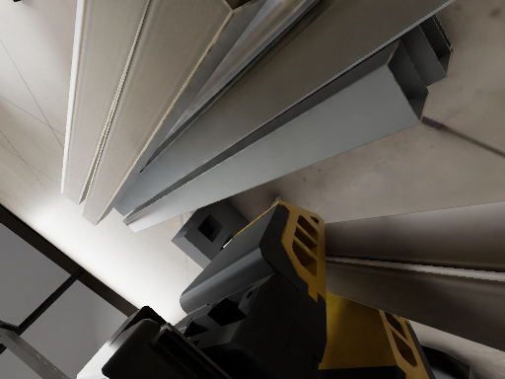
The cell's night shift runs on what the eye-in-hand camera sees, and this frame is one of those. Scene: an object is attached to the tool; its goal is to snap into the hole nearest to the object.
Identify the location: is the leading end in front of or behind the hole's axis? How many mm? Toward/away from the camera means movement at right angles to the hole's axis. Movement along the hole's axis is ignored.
in front, 0.4 mm
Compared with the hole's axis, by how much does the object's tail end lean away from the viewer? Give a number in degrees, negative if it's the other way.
-20
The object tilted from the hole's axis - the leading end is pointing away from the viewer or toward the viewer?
away
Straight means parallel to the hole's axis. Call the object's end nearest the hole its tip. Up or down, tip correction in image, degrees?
Down 3°
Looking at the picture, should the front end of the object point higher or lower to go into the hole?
lower
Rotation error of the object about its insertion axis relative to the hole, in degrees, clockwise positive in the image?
+10
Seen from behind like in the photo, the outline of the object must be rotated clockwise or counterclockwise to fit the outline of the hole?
counterclockwise
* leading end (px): [235, 247]
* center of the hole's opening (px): [232, 248]
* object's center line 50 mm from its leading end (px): [244, 248]
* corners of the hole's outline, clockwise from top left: [230, 233], [244, 246], [234, 262], [219, 249]
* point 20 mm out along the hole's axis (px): [240, 246]
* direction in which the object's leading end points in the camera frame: [-0.26, 0.18, 0.95]
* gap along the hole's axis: 8.3 mm
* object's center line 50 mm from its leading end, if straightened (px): [259, 243]
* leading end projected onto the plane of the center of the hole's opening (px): [232, 248]
